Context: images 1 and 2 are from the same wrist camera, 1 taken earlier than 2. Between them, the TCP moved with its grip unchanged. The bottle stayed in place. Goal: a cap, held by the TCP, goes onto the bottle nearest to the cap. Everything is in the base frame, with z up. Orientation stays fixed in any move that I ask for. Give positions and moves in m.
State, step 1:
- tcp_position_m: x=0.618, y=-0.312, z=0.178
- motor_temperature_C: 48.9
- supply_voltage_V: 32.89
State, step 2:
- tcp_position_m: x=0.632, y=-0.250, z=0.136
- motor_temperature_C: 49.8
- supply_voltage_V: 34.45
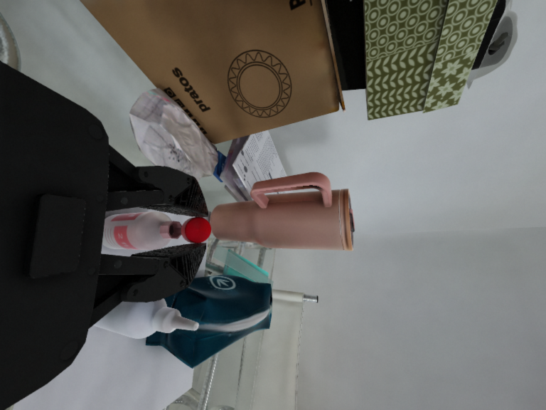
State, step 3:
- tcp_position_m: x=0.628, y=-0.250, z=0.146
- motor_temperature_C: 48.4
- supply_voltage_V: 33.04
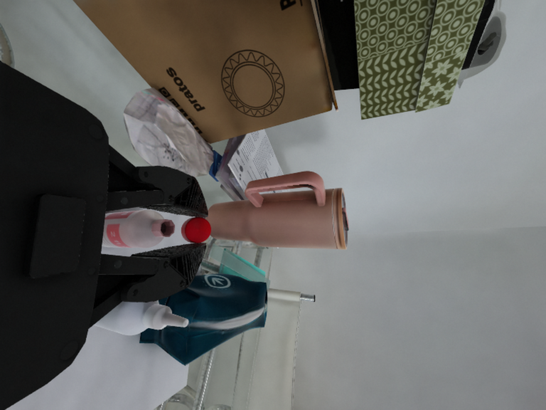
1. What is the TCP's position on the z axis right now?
0.146 m

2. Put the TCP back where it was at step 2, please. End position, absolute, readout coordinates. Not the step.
x=0.632, y=-0.250, z=0.136

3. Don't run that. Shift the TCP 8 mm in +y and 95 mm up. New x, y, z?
x=0.628, y=-0.242, z=0.241
